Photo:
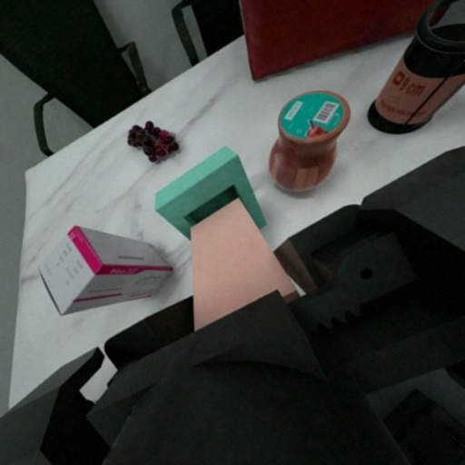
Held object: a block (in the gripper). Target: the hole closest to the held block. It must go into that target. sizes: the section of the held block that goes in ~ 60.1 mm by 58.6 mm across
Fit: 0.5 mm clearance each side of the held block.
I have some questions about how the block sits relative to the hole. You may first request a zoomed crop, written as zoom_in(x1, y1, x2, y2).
zoom_in(130, 140, 340, 350)
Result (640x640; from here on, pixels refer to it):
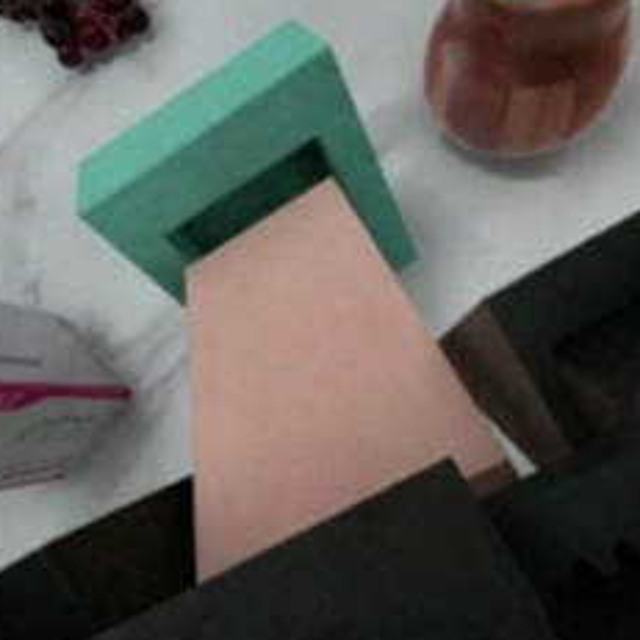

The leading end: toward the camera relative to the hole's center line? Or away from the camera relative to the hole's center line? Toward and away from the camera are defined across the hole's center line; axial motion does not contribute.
away

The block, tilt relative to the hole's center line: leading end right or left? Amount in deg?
right, 5°

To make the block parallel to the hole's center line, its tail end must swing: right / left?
right

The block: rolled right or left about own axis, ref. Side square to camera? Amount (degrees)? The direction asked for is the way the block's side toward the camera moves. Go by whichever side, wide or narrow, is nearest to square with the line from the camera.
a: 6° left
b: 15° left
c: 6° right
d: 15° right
b

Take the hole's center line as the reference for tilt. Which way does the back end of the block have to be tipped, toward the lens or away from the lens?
Away from the lens

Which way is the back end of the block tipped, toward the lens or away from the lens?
Toward the lens

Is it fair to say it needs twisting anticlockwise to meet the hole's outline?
No
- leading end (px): (299, 275)
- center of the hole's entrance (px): (282, 242)
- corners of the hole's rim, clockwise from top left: (162, 235), (319, 132), (378, 248), (254, 326)
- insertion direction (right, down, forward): [-0.34, -0.63, 0.70]
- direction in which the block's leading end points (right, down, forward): [-0.24, -0.61, 0.76]
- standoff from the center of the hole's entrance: 7.3 mm
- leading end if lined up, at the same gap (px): (288, 254)
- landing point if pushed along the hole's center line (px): (292, 264)
